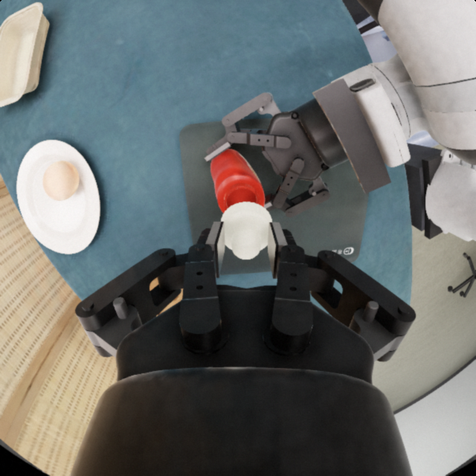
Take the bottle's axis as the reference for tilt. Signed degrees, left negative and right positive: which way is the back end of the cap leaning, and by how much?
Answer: -7°
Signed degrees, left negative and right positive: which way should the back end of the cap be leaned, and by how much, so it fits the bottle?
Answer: +7°
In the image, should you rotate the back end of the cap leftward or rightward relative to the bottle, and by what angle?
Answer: Rightward, 7°
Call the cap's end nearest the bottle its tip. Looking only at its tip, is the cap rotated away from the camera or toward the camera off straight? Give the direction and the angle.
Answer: Toward the camera, 12°
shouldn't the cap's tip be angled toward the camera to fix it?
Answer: no
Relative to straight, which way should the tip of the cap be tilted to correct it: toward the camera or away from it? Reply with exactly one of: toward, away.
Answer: away
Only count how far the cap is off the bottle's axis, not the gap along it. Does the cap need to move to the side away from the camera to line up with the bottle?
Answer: No
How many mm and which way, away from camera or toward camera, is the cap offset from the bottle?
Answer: 9.4 mm away from the camera.
